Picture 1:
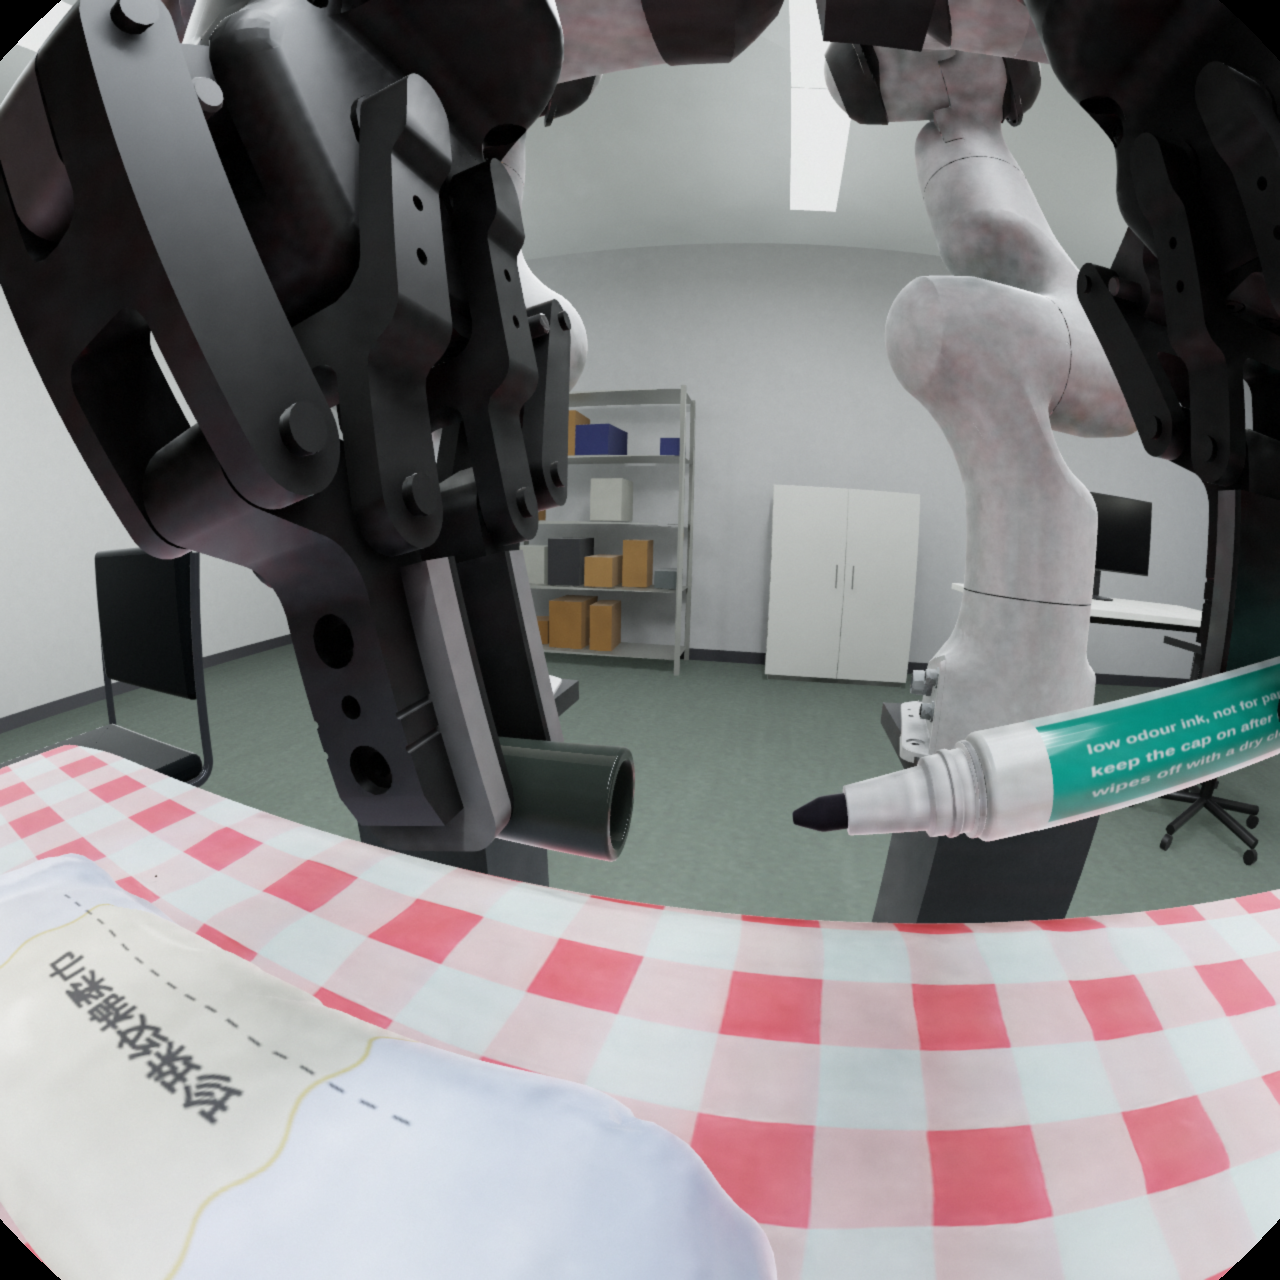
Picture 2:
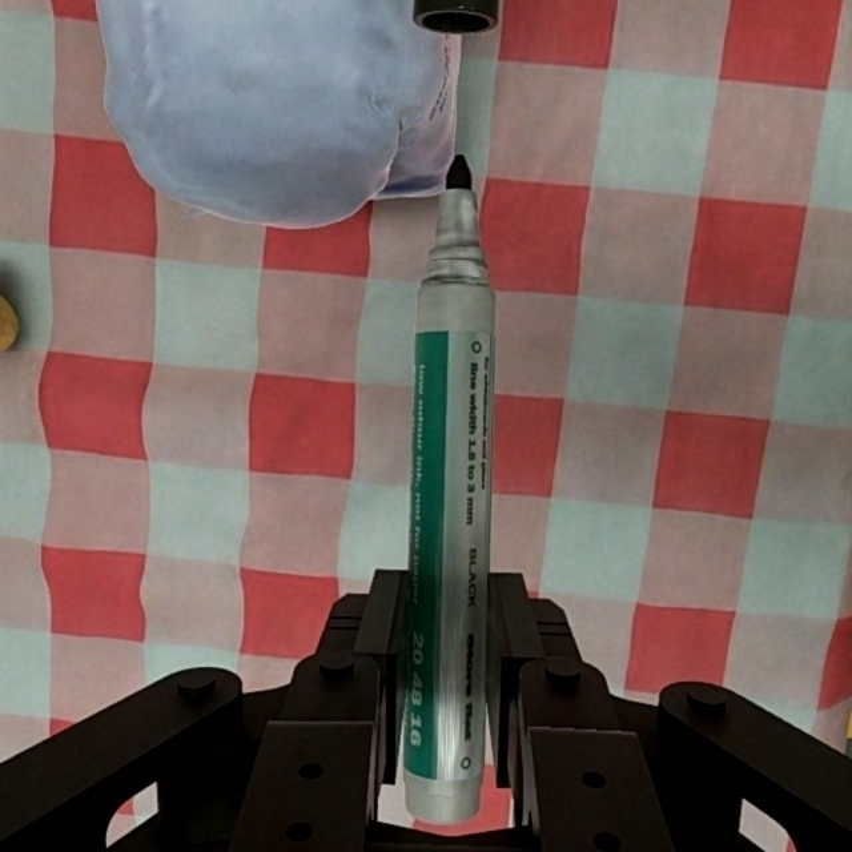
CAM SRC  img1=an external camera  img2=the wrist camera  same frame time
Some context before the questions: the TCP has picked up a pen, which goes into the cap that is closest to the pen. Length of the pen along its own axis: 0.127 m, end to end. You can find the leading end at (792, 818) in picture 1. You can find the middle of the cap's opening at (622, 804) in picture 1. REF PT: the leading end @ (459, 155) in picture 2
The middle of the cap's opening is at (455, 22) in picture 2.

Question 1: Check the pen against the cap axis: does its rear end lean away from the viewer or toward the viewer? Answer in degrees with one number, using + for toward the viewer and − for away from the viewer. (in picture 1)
5

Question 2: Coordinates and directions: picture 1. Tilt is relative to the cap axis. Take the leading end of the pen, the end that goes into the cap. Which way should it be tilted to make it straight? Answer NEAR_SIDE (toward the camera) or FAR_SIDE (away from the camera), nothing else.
NEAR_SIDE

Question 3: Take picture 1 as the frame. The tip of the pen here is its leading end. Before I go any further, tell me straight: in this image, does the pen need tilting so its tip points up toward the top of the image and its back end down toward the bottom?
Yes

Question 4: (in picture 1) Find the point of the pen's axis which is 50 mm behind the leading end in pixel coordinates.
(1112, 755)

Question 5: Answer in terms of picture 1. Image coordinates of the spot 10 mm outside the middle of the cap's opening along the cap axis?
(692, 813)

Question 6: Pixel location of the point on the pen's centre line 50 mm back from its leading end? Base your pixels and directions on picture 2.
(453, 410)

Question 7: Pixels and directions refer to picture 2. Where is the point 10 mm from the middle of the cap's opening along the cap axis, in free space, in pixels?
(452, 79)

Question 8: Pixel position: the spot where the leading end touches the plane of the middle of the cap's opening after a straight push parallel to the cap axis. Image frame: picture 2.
(465, 23)

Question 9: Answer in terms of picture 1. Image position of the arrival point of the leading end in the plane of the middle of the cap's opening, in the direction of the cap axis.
(625, 801)

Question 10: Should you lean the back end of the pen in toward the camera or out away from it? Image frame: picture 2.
away

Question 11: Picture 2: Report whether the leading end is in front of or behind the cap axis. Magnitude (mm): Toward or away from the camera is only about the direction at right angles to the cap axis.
0 mm
